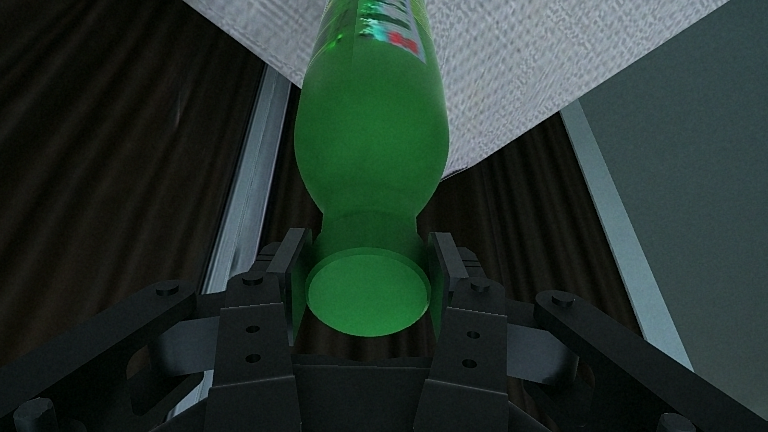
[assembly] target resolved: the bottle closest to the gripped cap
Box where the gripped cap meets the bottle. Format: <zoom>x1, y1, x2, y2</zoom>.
<zoom>260, 210, 420, 370</zoom>
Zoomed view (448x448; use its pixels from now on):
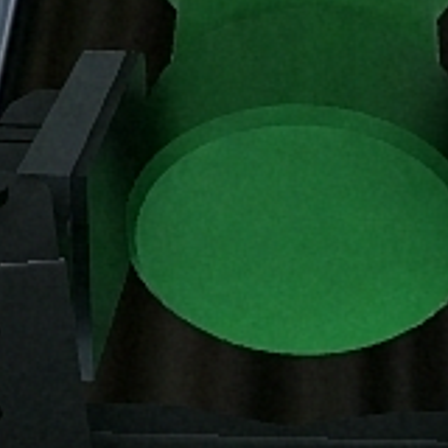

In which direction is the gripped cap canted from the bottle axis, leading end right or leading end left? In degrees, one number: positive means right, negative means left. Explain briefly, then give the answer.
Leading end at (306, 141)
10 mm back along its center line: (303, 200)
If it were straight, that would be at (304, 212)
The difference has a component of 1.0 px left
At about 8.57 px/mm, that's 1.0 / 8.57 = 0.1 mm
Its rear end leans asin(0.1 / 10) = 1° that way, so its leading end points right
Final answer: 1

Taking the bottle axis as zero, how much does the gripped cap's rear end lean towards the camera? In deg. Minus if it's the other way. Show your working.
If it were straight, the gripped cap would be seen about 55° from end-on
It's seen about 43° from end-on
Its rear end leans 55 - 43 = 12° closer to the camera, so its leading end points farther from the camera
Final answer: 12

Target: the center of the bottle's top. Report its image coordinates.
(305, 89)

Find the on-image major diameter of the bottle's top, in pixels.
262 px

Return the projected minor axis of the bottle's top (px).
158 px

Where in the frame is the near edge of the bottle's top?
(307, 3)

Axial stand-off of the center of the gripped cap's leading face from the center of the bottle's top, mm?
8.0 mm

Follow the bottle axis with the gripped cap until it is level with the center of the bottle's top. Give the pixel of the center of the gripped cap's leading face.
(308, 89)

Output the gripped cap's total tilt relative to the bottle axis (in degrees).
13°
